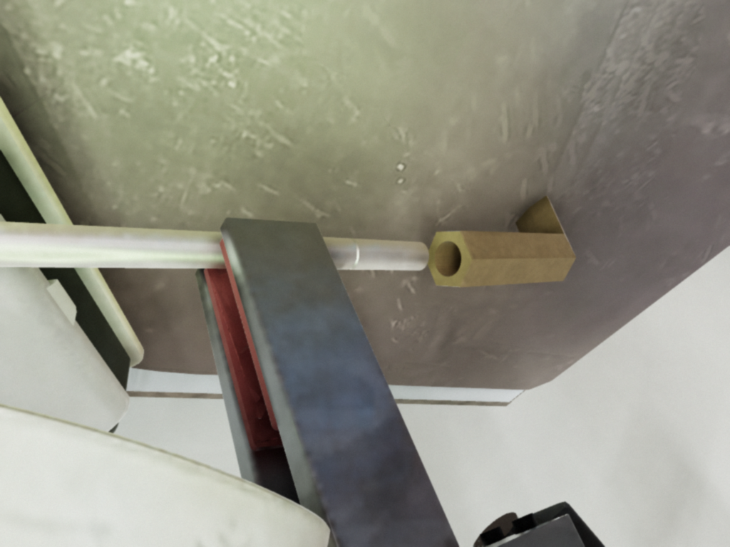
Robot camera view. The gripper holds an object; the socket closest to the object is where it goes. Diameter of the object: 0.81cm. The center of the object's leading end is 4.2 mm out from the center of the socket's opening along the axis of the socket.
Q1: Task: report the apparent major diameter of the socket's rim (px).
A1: 36 px

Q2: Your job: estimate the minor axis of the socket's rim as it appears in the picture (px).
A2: 26 px

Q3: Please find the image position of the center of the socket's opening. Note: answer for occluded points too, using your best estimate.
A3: [447, 258]

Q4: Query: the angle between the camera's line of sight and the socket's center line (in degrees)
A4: 43 degrees

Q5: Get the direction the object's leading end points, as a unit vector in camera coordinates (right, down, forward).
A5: [0.79, 0.00, 0.61]

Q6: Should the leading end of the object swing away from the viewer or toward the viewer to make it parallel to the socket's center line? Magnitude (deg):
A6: away, 1 degree

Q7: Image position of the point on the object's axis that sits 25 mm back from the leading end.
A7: [349, 254]

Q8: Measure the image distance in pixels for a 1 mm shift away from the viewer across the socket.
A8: 2.7

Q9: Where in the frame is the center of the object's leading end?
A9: [420, 256]

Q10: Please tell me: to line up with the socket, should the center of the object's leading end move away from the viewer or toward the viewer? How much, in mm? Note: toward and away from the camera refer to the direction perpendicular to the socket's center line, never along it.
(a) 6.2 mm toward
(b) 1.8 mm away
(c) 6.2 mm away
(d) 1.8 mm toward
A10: a

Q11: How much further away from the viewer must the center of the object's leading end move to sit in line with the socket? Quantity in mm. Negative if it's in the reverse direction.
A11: -6.2

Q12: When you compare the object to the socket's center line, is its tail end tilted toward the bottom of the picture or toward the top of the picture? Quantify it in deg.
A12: up, 2 degrees

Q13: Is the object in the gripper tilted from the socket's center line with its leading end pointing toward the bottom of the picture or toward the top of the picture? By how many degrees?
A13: down, 2 degrees
